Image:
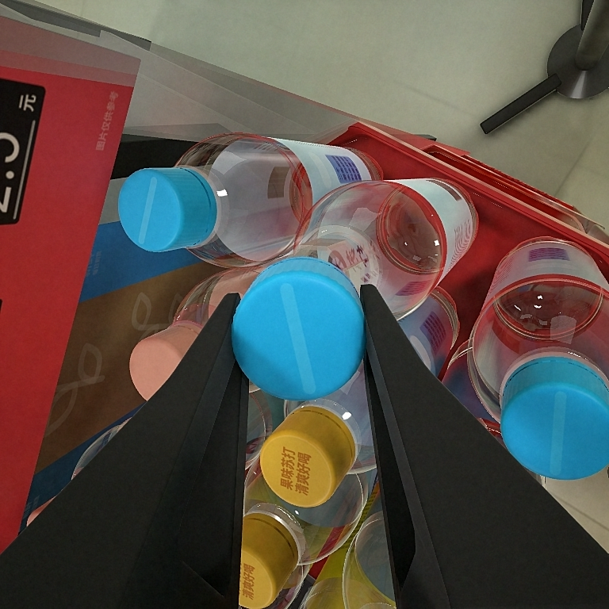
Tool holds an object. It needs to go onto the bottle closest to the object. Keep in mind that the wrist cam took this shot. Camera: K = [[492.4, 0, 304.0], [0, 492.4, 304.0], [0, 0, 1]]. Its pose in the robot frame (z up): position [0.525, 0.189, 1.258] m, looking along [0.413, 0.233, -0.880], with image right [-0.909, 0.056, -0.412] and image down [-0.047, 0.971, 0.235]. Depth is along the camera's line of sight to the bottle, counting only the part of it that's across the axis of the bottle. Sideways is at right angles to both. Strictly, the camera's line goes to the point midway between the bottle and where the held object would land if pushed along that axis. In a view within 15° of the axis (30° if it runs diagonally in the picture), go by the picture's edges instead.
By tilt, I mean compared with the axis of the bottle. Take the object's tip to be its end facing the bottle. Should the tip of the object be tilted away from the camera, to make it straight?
No

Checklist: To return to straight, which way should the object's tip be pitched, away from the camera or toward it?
The tip should be pitched 20° toward the camera.

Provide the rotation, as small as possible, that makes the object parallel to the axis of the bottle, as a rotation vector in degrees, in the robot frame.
[-1, 22, 0]

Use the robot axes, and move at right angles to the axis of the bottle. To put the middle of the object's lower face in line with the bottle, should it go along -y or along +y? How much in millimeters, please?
2 mm -y

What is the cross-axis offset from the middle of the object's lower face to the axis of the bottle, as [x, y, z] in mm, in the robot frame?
[10.6, -2.2, 0.0]

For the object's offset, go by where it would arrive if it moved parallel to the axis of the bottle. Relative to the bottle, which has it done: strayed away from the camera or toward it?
toward

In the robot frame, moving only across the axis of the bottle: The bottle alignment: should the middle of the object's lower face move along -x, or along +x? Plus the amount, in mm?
11 mm +x

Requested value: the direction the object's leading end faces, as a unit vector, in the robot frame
[0.38, 0.01, -0.93]

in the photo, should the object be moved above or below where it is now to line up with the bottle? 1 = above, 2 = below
1

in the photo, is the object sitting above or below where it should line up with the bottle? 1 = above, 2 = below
2

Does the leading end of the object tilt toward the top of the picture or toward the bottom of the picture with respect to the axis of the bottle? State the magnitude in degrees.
10° up

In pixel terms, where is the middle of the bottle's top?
(312, 281)

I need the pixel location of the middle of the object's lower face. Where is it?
(302, 315)

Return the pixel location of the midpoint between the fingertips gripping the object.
(301, 305)

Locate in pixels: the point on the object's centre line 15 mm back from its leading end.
(299, 332)

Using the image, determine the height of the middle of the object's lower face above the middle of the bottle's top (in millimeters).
31

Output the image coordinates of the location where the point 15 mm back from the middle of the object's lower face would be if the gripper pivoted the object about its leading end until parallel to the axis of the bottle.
(274, 332)

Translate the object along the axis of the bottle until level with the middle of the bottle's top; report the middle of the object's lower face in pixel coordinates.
(345, 289)

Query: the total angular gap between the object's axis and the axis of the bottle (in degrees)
22
